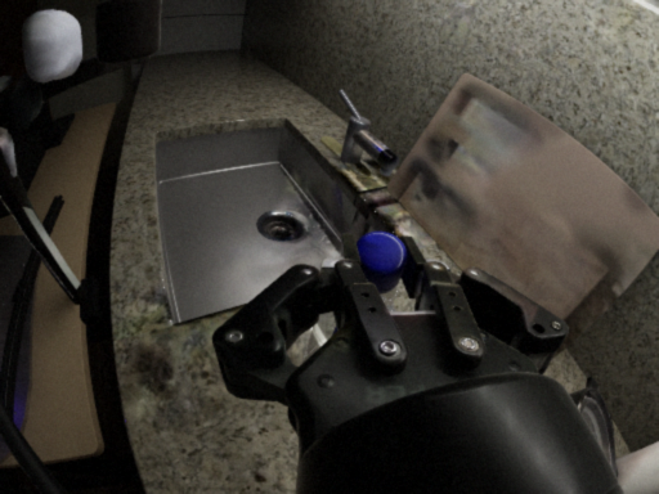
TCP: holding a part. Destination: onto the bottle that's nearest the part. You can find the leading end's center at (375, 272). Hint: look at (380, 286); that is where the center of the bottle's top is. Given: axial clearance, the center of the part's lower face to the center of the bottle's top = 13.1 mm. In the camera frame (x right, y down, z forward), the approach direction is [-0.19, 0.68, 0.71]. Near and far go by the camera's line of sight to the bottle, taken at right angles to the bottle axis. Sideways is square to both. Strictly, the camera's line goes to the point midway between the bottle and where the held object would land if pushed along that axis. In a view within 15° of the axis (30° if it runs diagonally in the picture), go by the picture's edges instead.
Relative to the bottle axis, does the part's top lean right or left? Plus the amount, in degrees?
6 degrees left

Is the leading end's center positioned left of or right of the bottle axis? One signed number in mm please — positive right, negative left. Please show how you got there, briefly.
Leading end at (375, 272), bottle at (380, 286)
Gap along the axis ≈ 13.1 mm
Pushed straight on, it lands at (369, 284)
Its miss has a component of 10.3 px left
Scale that way ≈ 1.54 px/mm
Offset = 10.3 / 1.54 = 6.7 mm
Final answer: -6.7

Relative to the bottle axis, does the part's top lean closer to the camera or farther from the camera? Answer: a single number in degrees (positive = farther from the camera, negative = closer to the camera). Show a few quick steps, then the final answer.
Leading end at (375, 272)
20 mm back along its center line: (380, 253)
If it were straight, that would be at (386, 250)
The difference has a component of 5.0 px closer to the camera
At about 1.2 px/mm, that's 5.0 / 1.2 = 4.2 mm
Its top leans asin(4.2 / 20) = 12° that way, so its leading end points farther from the camera
Final answer: -12

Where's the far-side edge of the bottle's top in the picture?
(386, 273)

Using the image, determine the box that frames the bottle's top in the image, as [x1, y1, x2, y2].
[362, 270, 398, 302]

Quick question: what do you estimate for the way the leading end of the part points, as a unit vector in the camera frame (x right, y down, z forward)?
[0.00, 0.59, 0.81]

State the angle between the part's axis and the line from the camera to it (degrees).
32

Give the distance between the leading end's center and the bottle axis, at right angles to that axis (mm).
7.5
